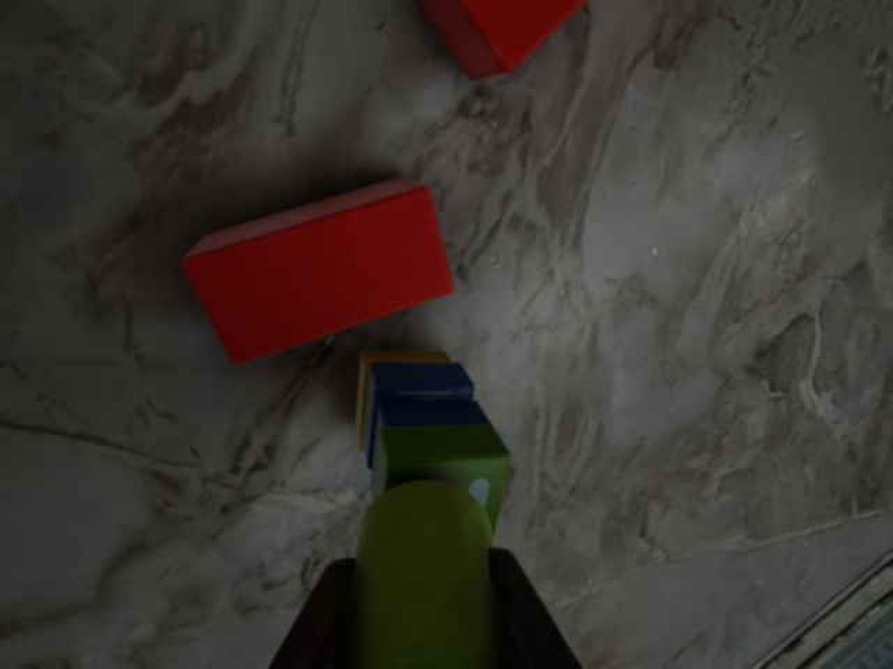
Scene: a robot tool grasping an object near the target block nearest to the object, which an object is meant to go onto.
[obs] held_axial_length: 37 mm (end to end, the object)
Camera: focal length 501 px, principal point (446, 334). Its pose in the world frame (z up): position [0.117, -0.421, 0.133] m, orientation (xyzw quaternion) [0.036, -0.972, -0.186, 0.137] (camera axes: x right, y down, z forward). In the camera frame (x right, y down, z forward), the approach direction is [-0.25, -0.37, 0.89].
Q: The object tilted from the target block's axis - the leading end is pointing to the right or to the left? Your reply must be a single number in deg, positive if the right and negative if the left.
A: +11
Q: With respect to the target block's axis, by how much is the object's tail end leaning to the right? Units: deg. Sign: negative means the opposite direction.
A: -11
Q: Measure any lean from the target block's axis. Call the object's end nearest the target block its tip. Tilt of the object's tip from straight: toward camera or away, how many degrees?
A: Away, 3°
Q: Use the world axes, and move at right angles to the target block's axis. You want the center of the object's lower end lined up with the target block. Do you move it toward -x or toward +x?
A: -x
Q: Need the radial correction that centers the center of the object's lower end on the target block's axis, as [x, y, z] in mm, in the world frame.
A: [-5.8, -0.7, 0.0]
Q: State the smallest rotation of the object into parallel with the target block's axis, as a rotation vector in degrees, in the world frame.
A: [1, -12, 0]
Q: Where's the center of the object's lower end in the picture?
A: (425, 530)
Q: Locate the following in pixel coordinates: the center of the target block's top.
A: (445, 509)
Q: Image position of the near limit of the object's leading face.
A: (408, 479)
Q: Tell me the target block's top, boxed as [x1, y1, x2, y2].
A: [378, 453, 512, 564]
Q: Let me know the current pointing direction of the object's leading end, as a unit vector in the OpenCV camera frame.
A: [-0.05, -0.37, 0.93]
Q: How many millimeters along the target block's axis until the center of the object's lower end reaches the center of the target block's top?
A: 5.2 mm
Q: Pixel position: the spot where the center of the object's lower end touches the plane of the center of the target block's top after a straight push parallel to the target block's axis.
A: (420, 514)
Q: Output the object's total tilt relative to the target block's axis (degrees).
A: 12 degrees
